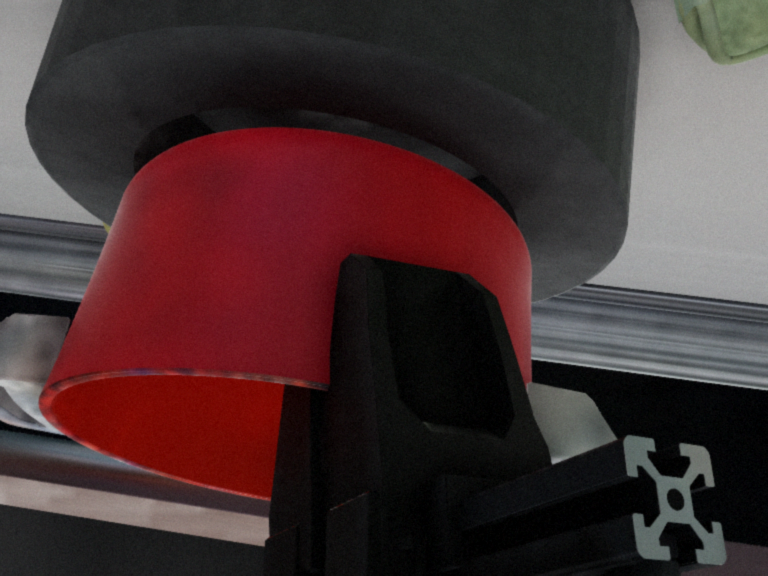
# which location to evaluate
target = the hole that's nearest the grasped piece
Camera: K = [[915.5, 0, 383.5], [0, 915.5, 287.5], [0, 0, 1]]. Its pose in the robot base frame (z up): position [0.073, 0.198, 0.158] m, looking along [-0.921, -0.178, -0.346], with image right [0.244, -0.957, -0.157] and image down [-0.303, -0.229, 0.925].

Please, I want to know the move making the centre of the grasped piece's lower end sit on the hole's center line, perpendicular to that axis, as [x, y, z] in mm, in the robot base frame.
[-16.1, -0.1, 0.0]
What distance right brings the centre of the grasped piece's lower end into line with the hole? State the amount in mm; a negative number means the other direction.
-1.7
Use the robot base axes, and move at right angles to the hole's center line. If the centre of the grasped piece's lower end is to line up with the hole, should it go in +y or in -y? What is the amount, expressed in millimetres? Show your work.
Move right ≈ -1.7 mm, along [0.11, -0.99, 0.00]
Move away from the camera ≈ 16.0 mm, along [-0.99, -0.11, 0.00]
y: -1.7 × -0.99 + 16.0 × -0.11 = -0.1 mm
Answer: -y, 0.1 mm
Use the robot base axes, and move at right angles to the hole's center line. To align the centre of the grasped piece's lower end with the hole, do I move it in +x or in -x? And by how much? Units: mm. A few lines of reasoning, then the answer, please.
Move right ≈ -1.7 mm, along [0.11, -0.99, 0.00]
Move away from the camera ≈ 16.0 mm, along [-0.99, -0.11, 0.00]
x: -1.7 × 0.11 + 16.0 × -0.99 = -16.0 mm
Answer: -x, 16.0 mm
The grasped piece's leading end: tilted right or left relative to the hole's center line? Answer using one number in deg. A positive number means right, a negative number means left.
-1
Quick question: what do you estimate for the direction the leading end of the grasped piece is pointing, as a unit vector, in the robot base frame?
[-0.07, 0.00, -1.00]
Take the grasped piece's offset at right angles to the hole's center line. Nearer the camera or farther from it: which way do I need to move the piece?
Farther from it.
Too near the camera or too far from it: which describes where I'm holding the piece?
Too near the camera.
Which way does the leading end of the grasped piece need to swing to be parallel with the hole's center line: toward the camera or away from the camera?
Toward
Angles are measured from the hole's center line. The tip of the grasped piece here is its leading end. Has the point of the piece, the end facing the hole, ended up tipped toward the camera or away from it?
Away from it
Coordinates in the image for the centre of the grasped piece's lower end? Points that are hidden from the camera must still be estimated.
[330, 230]
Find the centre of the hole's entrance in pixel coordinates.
[325, 212]
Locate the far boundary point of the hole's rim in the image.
[313, 277]
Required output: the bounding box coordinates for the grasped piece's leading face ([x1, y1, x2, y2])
[144, 120, 518, 307]
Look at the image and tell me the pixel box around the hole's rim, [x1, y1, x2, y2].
[133, 107, 516, 285]
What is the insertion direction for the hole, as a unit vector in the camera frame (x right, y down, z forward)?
[0.16, -0.93, 0.35]
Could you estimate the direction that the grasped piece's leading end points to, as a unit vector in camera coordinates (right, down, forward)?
[0.13, -0.90, 0.41]
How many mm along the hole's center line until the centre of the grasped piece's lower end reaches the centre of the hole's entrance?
10.9 mm
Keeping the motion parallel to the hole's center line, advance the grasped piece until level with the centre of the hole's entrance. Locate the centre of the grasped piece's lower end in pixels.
[340, 182]
